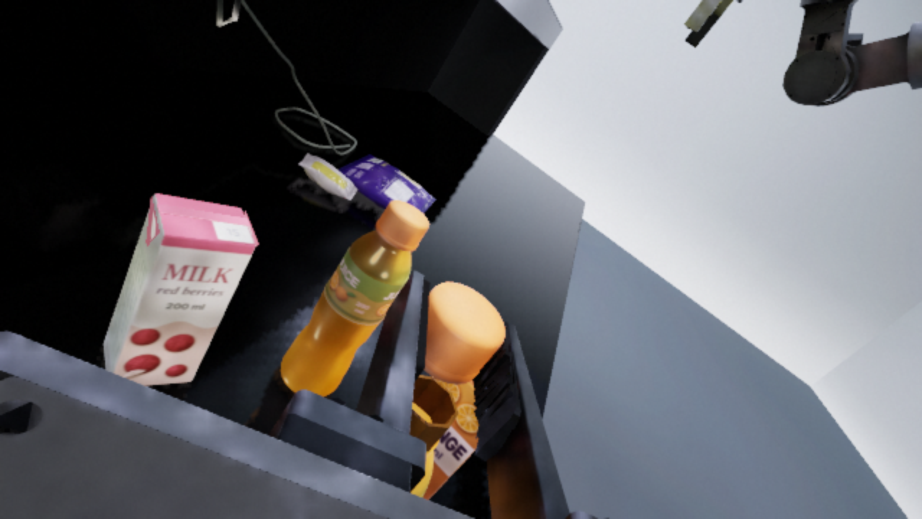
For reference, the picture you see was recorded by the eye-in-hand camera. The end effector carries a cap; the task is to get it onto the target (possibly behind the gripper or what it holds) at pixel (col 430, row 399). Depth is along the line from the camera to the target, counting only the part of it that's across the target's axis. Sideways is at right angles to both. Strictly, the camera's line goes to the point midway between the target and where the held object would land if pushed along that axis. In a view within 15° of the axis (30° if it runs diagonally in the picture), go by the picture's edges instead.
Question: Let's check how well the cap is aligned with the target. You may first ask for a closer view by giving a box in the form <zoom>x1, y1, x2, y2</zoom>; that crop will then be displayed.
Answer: <zoom>280, 280, 510, 510</zoom>
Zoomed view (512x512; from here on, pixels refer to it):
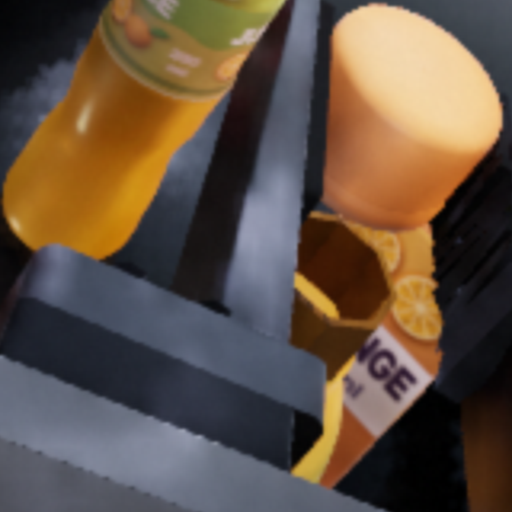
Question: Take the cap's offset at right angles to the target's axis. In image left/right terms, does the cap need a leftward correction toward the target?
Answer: No
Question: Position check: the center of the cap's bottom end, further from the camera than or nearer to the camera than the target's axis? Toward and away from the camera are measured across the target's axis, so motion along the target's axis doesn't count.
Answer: Nearer
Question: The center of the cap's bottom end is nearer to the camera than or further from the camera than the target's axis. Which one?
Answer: Nearer
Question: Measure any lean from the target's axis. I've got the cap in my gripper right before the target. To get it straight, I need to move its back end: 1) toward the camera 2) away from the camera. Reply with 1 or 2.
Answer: 2
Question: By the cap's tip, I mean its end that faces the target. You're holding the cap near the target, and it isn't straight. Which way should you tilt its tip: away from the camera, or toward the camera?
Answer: toward
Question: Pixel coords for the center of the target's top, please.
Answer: [335, 265]
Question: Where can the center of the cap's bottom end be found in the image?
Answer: [361, 150]
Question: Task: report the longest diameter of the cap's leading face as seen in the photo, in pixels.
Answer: 195
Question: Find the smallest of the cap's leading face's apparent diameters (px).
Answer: 119
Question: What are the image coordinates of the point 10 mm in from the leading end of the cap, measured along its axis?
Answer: [393, 110]
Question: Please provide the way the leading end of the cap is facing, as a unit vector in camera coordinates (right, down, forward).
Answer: [-0.52, 0.72, 0.46]
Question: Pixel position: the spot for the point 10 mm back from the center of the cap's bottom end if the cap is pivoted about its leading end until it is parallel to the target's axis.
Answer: [394, 108]
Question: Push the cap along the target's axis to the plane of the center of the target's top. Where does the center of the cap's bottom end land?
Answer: [282, 251]
